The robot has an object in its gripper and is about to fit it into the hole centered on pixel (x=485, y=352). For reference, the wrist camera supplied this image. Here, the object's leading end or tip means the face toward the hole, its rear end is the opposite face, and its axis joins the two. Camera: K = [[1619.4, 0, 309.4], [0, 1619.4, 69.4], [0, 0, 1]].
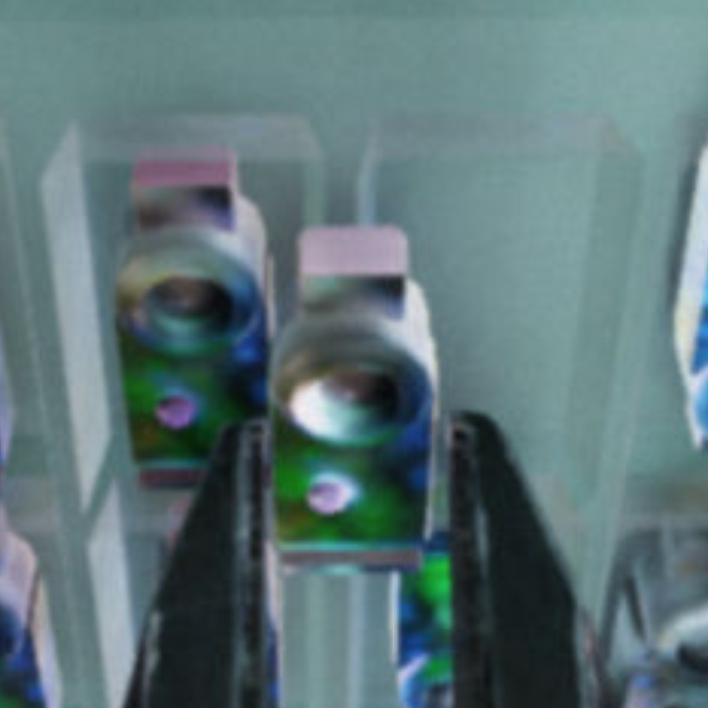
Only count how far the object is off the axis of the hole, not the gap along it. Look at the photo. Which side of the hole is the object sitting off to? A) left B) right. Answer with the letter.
A
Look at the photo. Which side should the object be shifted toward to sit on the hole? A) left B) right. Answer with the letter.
B
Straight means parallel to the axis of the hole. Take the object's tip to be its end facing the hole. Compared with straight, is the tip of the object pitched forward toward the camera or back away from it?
The tip is pitched forward toward the camera.
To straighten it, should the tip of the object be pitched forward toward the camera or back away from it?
The tip should be pitched back away from the camera.
